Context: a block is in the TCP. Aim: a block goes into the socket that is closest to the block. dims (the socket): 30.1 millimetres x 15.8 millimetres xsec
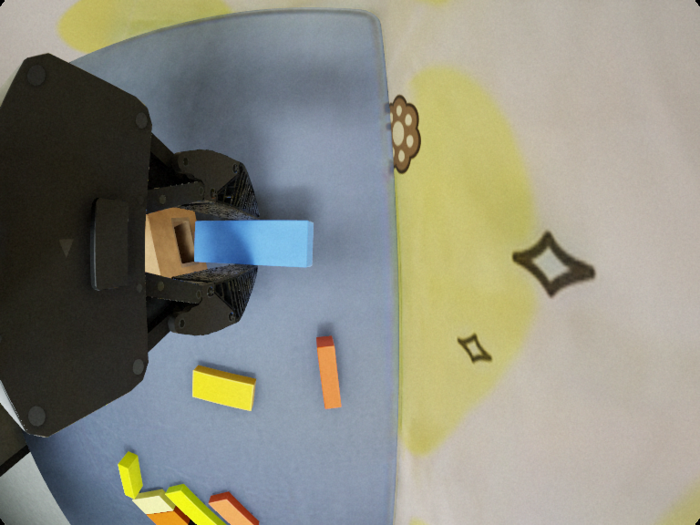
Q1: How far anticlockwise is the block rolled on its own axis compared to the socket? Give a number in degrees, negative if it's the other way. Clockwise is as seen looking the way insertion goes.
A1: -5

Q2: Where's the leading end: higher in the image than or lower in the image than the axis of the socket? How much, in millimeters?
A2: lower, 3.8 mm

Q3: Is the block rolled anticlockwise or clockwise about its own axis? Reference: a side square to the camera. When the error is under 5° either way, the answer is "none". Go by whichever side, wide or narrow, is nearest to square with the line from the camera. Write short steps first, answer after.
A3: Across its leading end, its midline runs from (199, 261) to (200, 221)
Square to the camera, that would run from (199, 261) to (200, 221)
So it's rolled about 0°
So: none

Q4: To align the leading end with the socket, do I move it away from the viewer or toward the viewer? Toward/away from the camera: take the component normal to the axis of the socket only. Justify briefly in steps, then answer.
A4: Leading end at (199, 241), socket at (185, 241)
Gap along the axis ≈ 6.3 mm
Pushed straight in, it lands at (194, 243)
Its miss has a component of 7.9 px away from the viewer
Scale that way ≈ 0.96 px/mm
Offset = 7.9 / 0.96 = 8.2 mm
So: toward

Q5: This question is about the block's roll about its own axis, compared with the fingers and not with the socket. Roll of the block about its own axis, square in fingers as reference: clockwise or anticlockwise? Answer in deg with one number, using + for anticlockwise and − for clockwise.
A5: -1

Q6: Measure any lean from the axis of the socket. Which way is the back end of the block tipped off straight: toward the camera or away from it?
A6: The back end is tipped away from the camera.

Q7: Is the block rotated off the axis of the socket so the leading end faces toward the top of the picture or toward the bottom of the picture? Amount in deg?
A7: up, 17°

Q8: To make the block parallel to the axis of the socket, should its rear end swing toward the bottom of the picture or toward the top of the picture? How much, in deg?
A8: up, 17°
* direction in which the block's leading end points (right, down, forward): [-0.99, -0.04, 0.13]
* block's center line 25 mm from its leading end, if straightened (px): (224, 232)
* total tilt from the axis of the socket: 17°
